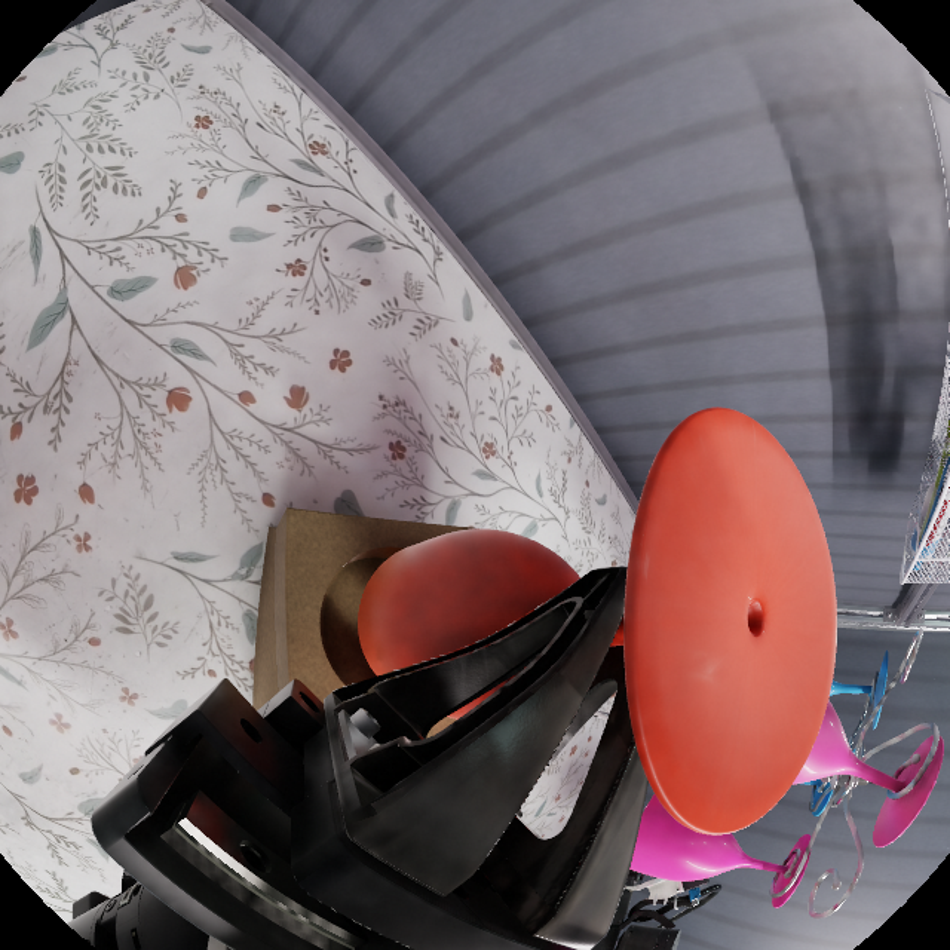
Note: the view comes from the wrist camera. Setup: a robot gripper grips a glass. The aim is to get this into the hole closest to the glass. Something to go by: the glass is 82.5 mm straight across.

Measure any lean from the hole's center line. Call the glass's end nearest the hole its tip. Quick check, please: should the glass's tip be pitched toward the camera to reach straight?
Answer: Yes
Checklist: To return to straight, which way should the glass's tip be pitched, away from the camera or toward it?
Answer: The tip should be pitched 12.5° toward the camera.
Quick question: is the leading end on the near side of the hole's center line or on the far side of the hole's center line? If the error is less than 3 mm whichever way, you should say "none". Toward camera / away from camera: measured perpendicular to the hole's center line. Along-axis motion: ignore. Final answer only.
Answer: Far side
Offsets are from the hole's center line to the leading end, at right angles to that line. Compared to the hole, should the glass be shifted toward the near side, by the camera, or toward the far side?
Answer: Toward the near side, 15.4 mm.
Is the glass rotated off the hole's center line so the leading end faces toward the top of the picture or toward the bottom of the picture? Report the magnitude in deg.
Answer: 6.2° up
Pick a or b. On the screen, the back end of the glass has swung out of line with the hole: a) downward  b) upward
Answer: a
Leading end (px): (439,623)
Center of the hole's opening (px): (402,626)
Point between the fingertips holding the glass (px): (638,600)
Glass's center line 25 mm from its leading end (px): (458,624)
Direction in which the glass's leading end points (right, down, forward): [-0.41, 0.30, 0.86]
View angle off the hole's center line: 25.8°
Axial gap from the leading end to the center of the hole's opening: 11.2 mm
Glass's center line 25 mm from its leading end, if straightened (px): (467,615)
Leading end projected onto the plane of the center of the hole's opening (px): (429,625)
